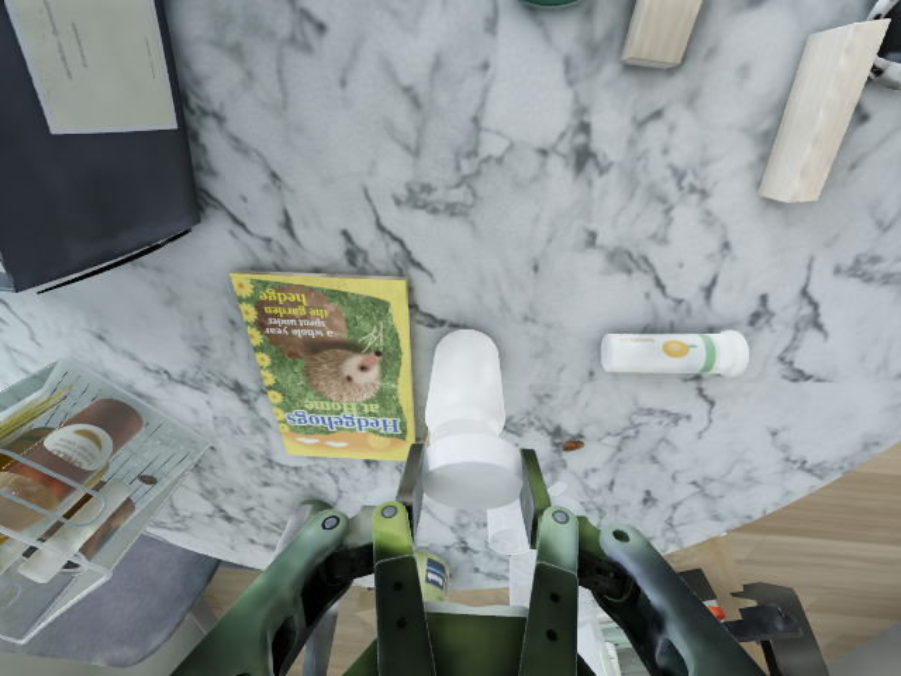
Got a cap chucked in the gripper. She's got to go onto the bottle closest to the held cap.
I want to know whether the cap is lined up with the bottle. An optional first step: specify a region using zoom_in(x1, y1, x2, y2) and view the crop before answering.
zoom_in(340, 270, 630, 560)
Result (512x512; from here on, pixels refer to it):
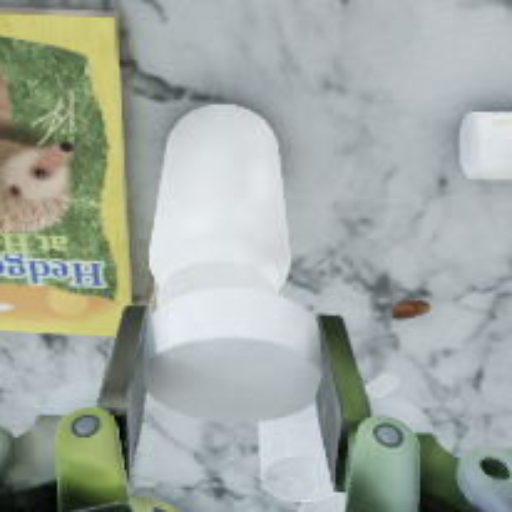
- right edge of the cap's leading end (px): (321, 340)
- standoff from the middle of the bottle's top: 33.7 mm
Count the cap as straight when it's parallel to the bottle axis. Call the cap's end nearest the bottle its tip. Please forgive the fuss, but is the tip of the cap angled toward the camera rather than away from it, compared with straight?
Yes
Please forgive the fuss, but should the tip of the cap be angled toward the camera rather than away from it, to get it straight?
No
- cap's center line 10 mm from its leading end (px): (232, 373)
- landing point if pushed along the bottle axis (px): (232, 249)
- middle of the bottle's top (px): (218, 305)
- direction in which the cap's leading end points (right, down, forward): [0.05, -0.66, 0.75]
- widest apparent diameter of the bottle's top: 122 px
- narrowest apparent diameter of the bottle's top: 85 px
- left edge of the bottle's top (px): (156, 303)
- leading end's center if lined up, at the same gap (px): (215, 395)
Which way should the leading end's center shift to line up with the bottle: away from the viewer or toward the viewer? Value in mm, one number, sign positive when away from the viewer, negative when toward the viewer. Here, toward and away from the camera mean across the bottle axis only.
25.1
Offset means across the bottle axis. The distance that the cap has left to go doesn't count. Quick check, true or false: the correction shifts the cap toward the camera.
False
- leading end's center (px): (232, 337)
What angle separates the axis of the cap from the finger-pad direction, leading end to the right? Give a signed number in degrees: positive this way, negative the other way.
-0.3
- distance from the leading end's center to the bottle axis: 25.5 mm
